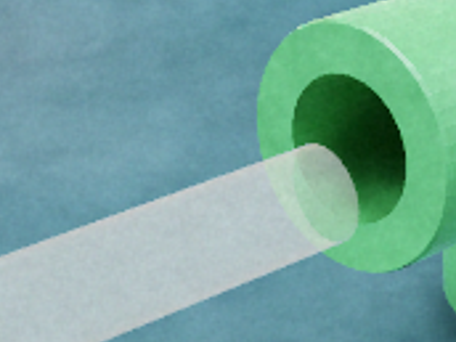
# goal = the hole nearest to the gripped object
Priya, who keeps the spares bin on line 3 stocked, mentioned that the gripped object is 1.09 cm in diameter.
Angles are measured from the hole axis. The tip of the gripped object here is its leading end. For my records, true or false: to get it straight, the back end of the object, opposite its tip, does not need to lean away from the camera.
True

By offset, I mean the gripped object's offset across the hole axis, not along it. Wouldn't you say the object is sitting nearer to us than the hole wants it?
No

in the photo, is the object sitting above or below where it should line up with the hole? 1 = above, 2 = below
2

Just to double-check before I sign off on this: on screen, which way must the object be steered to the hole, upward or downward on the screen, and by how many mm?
Upward, 3.5 mm

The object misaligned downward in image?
Yes
